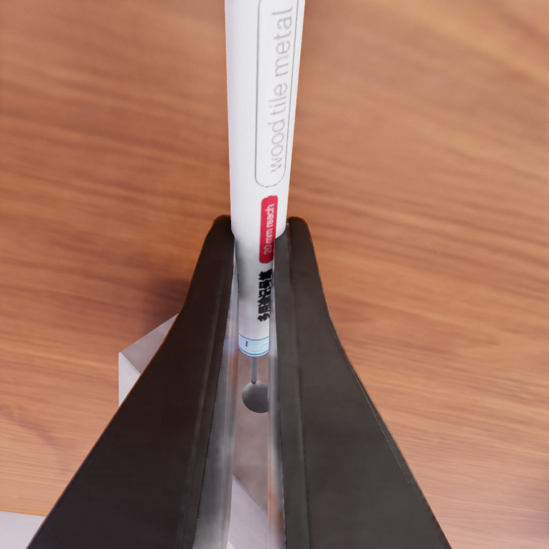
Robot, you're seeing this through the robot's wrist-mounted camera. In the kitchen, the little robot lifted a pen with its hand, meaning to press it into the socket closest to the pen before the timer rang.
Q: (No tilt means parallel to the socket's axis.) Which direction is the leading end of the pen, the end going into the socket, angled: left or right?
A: right

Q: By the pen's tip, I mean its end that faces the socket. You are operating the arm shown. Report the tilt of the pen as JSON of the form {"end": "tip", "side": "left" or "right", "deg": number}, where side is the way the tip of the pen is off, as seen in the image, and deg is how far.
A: {"end": "tip", "side": "right", "deg": 9}

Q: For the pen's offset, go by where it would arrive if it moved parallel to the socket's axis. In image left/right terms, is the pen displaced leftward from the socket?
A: Yes

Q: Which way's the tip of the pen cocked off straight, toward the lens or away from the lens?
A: Away

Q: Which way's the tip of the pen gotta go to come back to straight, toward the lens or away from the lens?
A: Toward

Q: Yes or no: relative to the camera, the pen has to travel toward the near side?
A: No

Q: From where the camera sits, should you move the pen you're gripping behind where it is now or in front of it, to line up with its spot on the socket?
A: Behind
